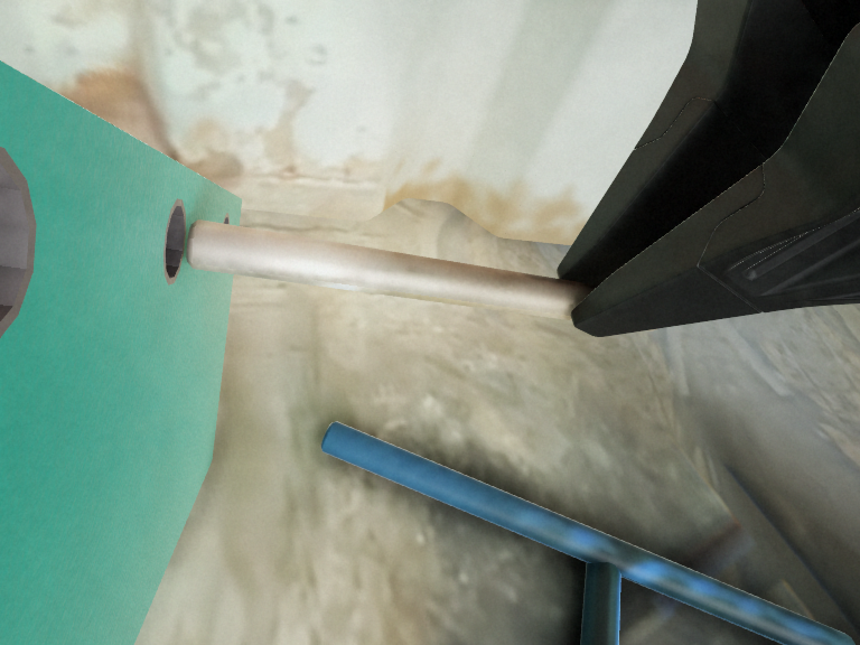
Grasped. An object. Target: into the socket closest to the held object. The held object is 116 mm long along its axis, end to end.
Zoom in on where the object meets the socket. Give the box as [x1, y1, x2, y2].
[80, 100, 380, 400]
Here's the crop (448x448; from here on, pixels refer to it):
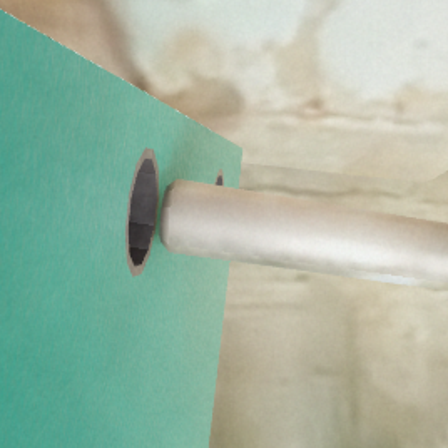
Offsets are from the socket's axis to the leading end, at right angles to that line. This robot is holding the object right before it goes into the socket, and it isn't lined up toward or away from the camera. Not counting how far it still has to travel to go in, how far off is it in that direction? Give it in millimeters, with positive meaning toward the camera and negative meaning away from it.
-7 mm
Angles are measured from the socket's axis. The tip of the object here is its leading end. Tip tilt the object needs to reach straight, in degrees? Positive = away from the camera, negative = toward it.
+4°
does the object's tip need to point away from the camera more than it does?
yes
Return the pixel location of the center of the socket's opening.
(143, 212)
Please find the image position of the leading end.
(164, 214)
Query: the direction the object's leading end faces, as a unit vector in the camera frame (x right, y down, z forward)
[-0.94, -0.12, -0.32]
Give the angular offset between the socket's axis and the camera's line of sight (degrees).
78°
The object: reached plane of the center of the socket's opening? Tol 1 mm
Yes
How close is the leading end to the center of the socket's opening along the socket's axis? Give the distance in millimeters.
1 mm
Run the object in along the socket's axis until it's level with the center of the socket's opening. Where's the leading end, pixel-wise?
(156, 212)
